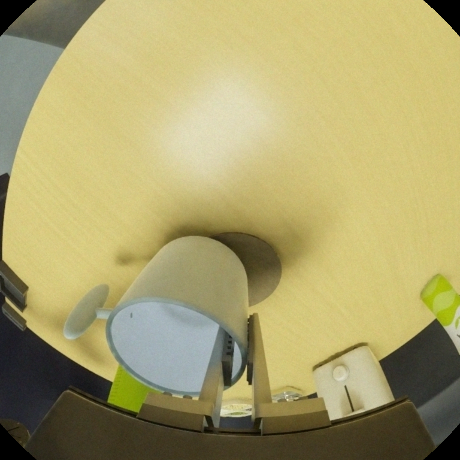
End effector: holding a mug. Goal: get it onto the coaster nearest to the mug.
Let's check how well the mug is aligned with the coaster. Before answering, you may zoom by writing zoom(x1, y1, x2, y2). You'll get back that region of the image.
zoom(50, 190, 320, 460)
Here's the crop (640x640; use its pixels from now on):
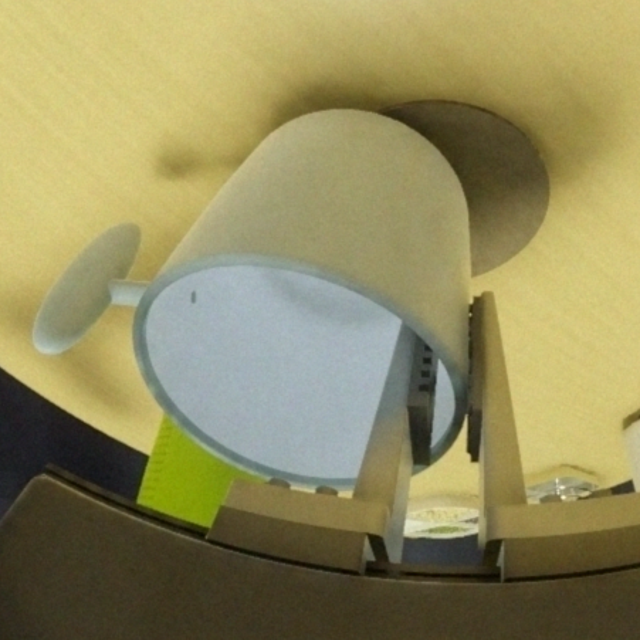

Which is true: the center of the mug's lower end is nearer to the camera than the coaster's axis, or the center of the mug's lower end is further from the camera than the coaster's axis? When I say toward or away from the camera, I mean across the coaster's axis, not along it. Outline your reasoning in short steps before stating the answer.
Leading end at (350, 222), coaster at (431, 208)
Gap along the axis ≈ 19.3 mm
Pushed straight on, it lands at (355, 190)
Its miss has a component of 12.5 px nearer to the camera
Scale that way ≈ 1.8 px/mm
Offset = 12.5 / 1.8 = 6.9 mm
=> nearer

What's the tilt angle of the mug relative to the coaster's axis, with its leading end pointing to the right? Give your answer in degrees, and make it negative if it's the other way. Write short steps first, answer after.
Leading end at (350, 222)
50 mm back along its center line: (323, 297)
If it were straight, that would be at (333, 328)
The difference has a component of 8.3 px to the left
At about 3.29 px/mm, that's 8.3 / 3.29 = 2.5 mm
Its rear end leans asin(2.5 / 50) = 3° that way, so its leading end points to the right
=> 3

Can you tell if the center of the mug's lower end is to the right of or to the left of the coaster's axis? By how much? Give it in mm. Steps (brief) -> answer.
Leading end at (350, 222), coaster at (431, 208)
Gap along the axis ≈ 19.3 mm
Pushed straight on, it lands at (355, 190)
Its miss has a component of 77.8 px to the left
Scale that way ≈ 2.39 px/mm
Offset = 77.8 / 2.39 = 32.6 mm
=> left, 32.6 mm

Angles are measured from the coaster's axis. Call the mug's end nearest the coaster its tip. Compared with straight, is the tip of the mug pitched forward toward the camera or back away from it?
The tip is pitched back away from the camera.

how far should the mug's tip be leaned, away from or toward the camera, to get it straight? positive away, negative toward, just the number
-16°

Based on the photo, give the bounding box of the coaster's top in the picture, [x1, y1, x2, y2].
[312, 104, 549, 284]

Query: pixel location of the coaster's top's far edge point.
(422, 284)

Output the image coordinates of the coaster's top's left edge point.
(311, 199)

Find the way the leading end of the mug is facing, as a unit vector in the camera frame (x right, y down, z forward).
[0.01, -0.21, 0.98]
